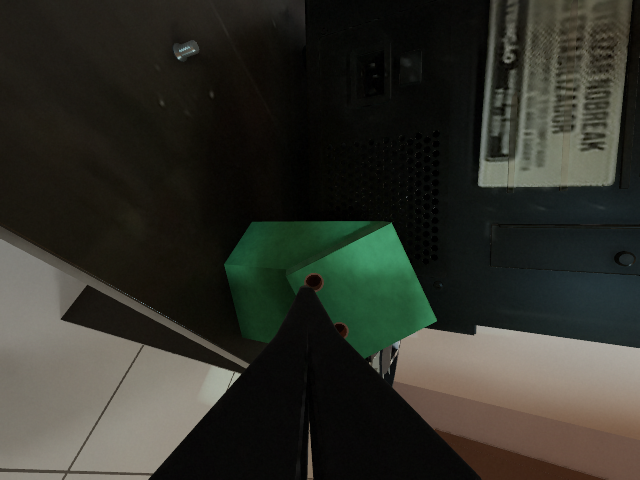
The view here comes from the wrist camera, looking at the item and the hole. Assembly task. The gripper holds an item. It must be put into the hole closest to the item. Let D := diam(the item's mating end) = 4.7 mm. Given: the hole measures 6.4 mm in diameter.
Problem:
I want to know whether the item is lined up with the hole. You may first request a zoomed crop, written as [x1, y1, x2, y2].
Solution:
[250, 220, 350, 320]
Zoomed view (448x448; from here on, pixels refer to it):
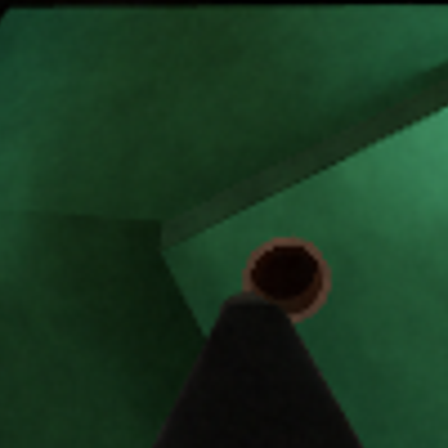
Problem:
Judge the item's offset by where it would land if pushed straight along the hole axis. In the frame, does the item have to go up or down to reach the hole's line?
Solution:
It has to go up in the frame.
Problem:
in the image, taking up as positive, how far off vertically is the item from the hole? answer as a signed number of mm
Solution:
-2 mm
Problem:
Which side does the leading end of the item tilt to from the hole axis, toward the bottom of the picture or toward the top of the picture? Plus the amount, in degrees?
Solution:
Can't tell exactly from this view: probably between 86 degrees up and 4 degrees up. A closer look or another angle would help.
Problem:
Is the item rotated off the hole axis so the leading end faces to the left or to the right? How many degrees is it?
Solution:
Unclear from this view: probably between 53 degrees left and 29 degrees right. I'd look again from closer, or from another side.
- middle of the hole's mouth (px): [286, 280]
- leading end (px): [245, 311]
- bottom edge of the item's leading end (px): [245, 334]
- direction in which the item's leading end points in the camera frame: [-0.05, -0.40, 0.91]
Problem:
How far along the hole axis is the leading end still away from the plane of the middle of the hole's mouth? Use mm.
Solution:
Hard to tell when looking along the axis: probably 0 to 9 mm. A look from the side would settle it.
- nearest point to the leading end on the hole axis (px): [288, 287]
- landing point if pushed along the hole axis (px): [245, 303]
